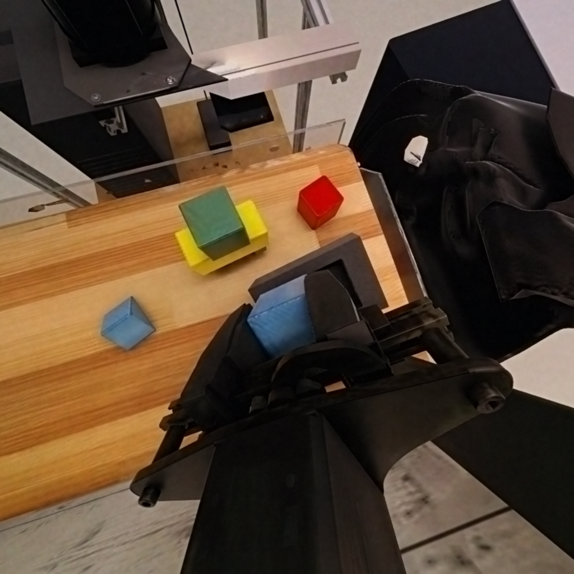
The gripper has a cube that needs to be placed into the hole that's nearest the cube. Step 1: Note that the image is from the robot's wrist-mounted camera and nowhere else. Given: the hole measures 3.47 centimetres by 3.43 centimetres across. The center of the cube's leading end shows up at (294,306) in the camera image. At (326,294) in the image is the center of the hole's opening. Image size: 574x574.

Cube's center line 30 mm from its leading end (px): (290,334)
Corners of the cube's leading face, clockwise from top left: (259,294), (307,272), (329,317), (282,336)
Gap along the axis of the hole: 19.2 mm
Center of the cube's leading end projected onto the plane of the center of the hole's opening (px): (295,294)

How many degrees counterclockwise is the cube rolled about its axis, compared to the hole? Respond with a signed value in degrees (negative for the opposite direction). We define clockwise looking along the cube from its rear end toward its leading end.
-1

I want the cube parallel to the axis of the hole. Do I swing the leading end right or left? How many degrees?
Left, 1°

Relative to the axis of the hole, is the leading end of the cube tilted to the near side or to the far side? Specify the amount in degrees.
Near side, 1°
